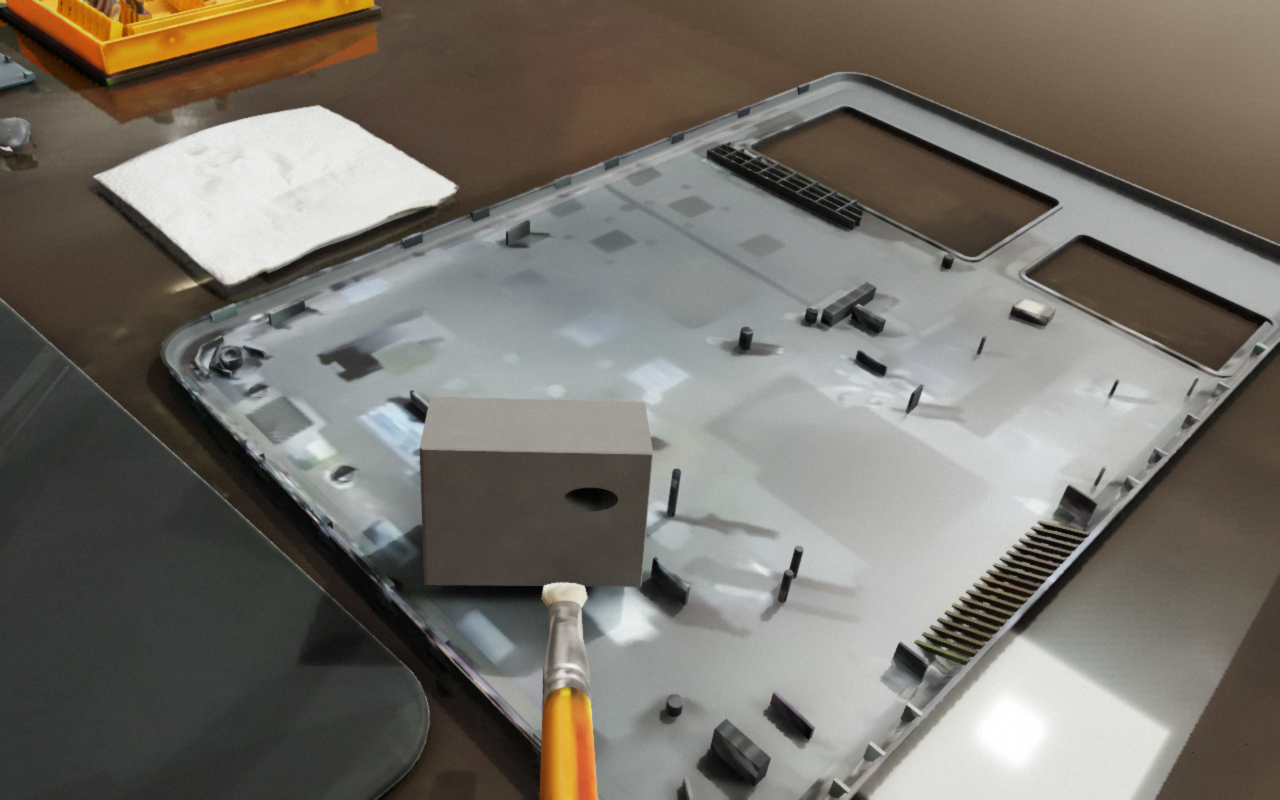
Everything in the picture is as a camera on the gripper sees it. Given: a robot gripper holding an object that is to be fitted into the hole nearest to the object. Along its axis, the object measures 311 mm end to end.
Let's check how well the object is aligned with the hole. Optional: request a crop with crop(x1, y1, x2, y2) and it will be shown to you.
crop(370, 440, 670, 740)
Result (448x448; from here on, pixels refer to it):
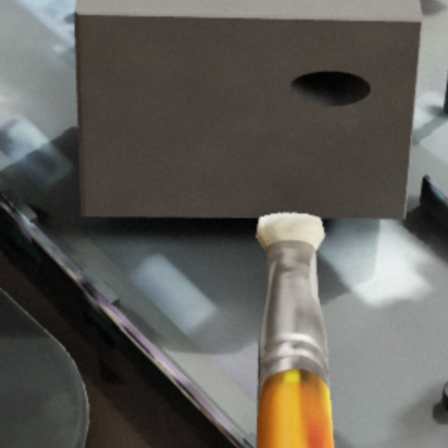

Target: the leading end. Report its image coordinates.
[290, 214]

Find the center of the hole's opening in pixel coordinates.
[329, 88]

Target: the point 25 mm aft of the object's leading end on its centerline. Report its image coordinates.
[292, 310]

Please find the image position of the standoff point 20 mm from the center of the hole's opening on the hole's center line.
[334, 163]

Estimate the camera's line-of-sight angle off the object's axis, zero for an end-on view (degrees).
30°

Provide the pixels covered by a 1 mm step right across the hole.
6.3

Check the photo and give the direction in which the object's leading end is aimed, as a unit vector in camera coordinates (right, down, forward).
[-0.08, -0.34, 0.94]

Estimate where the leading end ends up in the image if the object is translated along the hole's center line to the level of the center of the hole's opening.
[288, 115]

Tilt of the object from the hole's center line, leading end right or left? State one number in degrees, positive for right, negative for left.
0

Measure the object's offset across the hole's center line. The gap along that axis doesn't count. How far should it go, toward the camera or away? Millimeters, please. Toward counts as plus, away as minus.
+4.8 mm

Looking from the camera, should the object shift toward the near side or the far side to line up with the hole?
Near side

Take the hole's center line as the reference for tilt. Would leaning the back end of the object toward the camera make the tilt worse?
Yes

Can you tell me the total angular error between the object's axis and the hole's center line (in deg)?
8°
